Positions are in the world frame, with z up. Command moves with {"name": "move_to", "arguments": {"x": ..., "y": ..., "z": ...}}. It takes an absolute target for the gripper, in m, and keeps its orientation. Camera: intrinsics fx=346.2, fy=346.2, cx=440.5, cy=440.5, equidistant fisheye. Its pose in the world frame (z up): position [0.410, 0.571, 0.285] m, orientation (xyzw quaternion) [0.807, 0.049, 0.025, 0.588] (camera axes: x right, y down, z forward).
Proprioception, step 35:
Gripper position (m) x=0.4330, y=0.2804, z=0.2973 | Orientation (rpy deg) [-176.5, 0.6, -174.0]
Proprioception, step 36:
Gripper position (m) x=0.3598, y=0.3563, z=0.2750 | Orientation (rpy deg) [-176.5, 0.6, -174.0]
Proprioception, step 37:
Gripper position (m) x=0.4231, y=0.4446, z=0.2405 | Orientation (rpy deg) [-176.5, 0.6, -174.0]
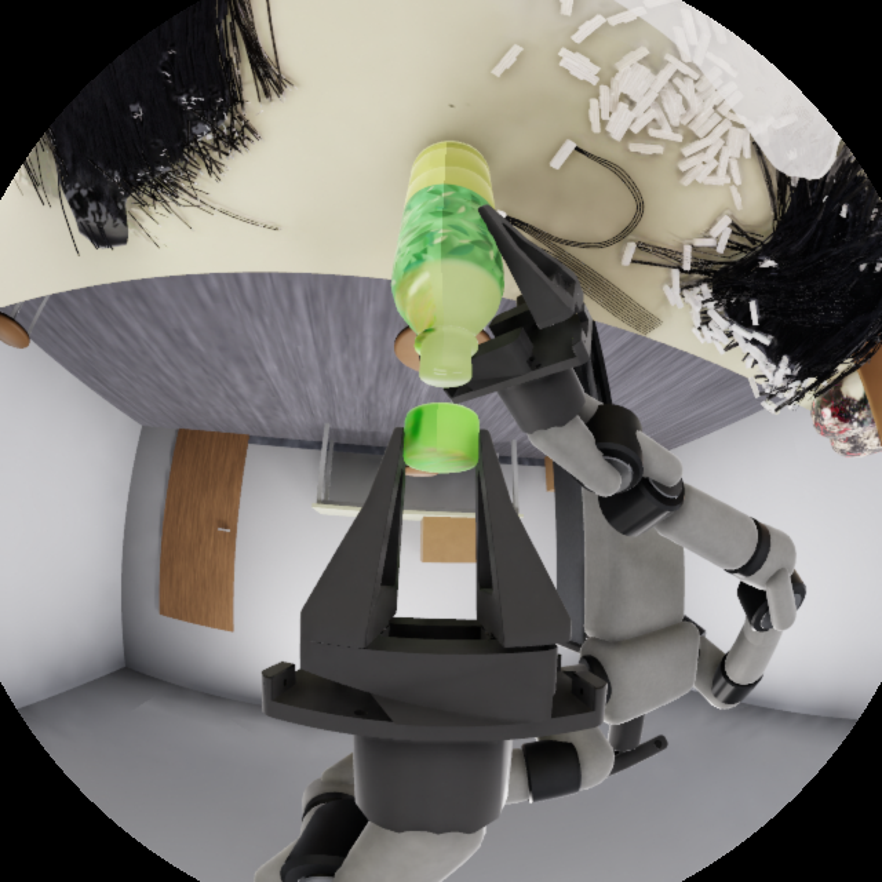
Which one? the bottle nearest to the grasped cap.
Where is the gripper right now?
x=0.4231, y=0.4446, z=0.2405
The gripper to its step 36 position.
{"name": "move_to", "arguments": {"x": 0.3598, "y": 0.3563, "z": 0.2750}}
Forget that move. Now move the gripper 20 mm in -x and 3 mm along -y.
{"name": "move_to", "arguments": {"x": 0.4031, "y": 0.4416, "z": 0.2405}}
